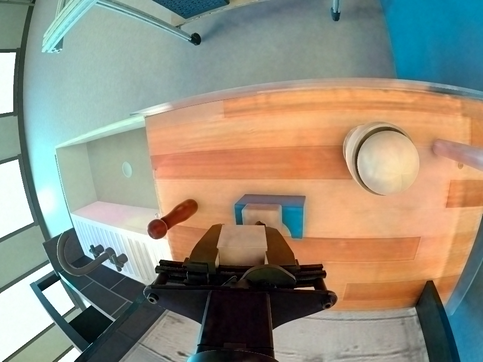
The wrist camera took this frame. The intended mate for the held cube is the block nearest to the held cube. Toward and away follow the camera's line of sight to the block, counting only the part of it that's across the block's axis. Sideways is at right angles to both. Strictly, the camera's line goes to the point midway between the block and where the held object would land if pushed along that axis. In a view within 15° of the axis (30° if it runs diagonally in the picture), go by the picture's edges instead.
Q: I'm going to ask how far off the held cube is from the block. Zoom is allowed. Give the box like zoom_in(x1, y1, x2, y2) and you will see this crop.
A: zoom_in(190, 190, 300, 300)
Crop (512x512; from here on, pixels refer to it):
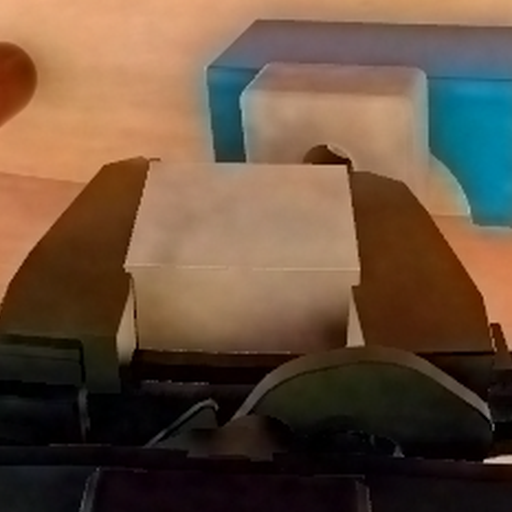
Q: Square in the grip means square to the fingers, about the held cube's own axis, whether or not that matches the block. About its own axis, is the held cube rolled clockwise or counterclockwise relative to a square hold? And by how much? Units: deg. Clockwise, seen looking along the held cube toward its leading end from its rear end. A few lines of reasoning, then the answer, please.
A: Across its leading end, its midline runs from (153, 240) to (341, 244)
Square in the fingers, that would run from (153, 240) to (341, 244)
So it's rolled about 0°
Final answer: 0 degrees
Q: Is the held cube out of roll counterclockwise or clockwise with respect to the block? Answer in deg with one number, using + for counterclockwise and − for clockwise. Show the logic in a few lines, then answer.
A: Across its leading end, its midline runs from (153, 240) to (341, 244)
Matched to the block, that would run from (154, 248) to (341, 236)
So it's rolled about 6° clockwise
Final answer: -6
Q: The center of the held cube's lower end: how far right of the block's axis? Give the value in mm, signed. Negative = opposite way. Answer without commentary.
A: -4.9
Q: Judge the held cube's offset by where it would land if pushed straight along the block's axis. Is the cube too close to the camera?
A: No.
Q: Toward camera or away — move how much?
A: 6.4 mm toward the camera.
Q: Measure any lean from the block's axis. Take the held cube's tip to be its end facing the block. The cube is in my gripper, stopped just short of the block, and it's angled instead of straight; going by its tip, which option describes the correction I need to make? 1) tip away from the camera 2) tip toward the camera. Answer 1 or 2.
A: 2
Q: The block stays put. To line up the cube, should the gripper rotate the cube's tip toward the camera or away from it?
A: Rotate the tip 9° toward the camera.
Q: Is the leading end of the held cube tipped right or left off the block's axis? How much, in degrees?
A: 16 degrees left
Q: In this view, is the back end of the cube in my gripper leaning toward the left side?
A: No
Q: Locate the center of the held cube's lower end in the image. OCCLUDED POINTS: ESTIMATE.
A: (247, 243)
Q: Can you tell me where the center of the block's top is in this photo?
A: (327, 172)
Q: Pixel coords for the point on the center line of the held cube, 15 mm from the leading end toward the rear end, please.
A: (244, 298)
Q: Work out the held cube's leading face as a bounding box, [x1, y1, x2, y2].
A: [150, 160, 346, 316]
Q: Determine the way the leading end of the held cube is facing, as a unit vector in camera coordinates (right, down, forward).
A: [0.04, -0.27, 0.96]
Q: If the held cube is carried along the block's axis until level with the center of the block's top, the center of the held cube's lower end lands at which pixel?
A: (286, 184)
